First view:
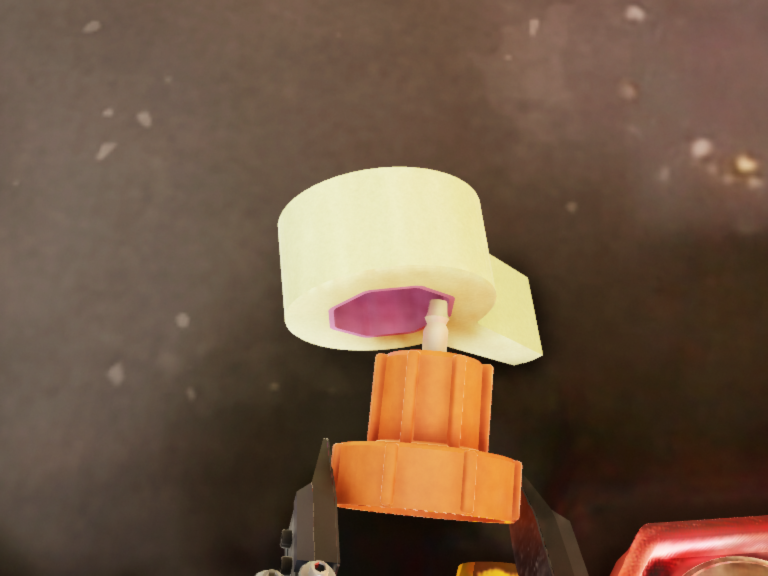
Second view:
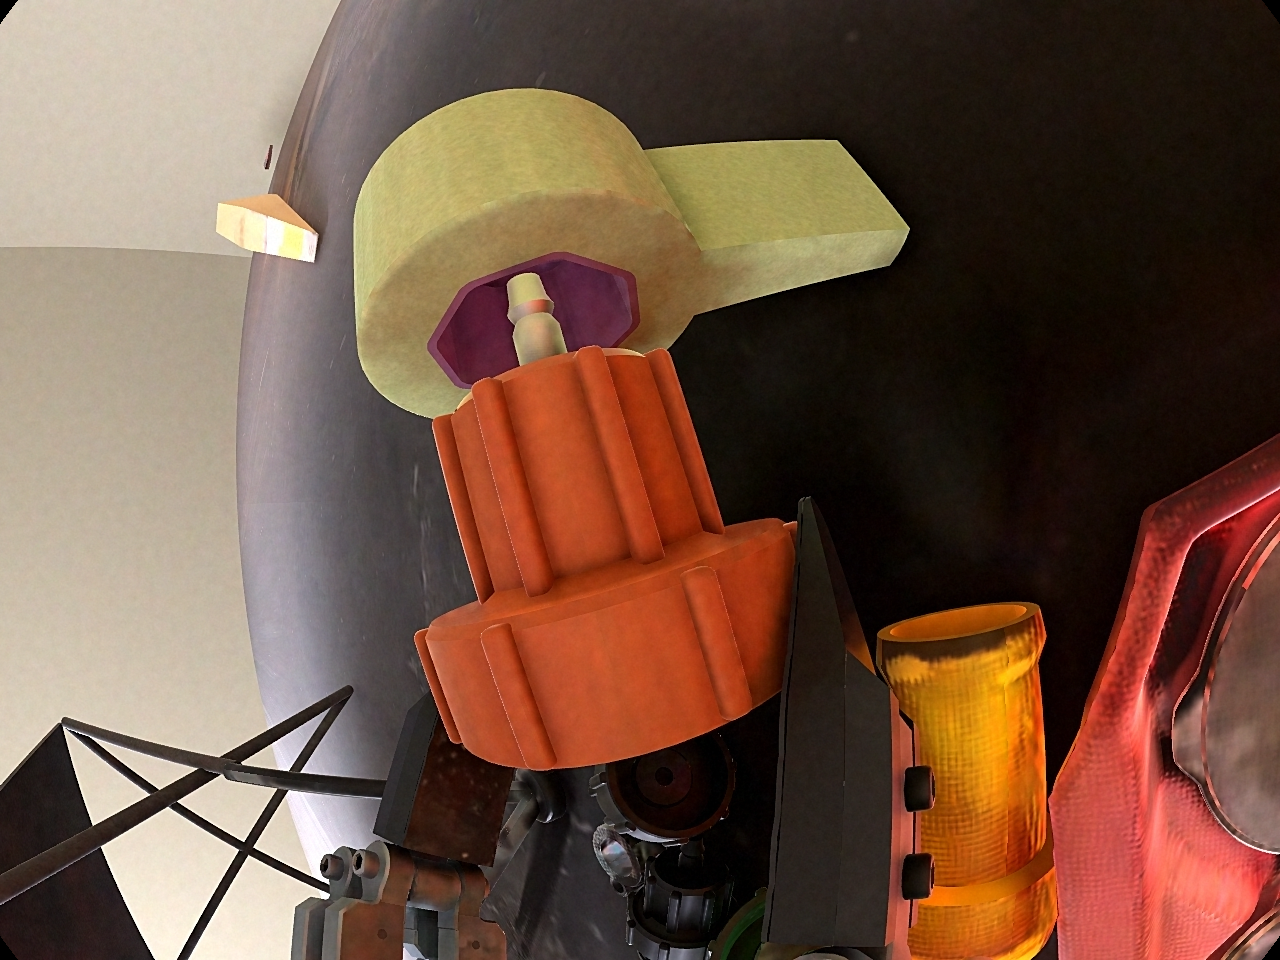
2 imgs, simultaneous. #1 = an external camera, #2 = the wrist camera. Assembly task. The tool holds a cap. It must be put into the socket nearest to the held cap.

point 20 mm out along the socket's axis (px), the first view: (398, 366)
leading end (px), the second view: (523, 281)
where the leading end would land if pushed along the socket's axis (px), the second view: (519, 269)

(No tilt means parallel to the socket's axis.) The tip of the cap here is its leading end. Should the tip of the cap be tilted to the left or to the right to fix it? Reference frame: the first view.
The tip should be tilted to the left.
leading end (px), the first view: (438, 301)
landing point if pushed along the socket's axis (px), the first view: (437, 293)
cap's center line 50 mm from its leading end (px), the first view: (426, 448)

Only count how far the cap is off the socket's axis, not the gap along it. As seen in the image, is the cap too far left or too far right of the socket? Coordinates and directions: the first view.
Too far right

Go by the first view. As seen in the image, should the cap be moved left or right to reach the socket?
Left
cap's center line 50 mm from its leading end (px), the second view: (601, 559)
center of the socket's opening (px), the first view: (391, 313)

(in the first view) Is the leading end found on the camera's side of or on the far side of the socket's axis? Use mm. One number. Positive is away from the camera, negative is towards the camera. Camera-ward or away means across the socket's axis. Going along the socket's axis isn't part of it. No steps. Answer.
-12.1

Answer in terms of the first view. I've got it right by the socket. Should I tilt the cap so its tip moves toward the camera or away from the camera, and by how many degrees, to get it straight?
Tip away from the camera, 7°
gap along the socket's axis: 3.0 mm
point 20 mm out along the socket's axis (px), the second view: (562, 412)
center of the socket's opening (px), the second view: (538, 333)

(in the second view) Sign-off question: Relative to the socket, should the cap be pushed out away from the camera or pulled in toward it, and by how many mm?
Out away from the camera, 20.7 mm
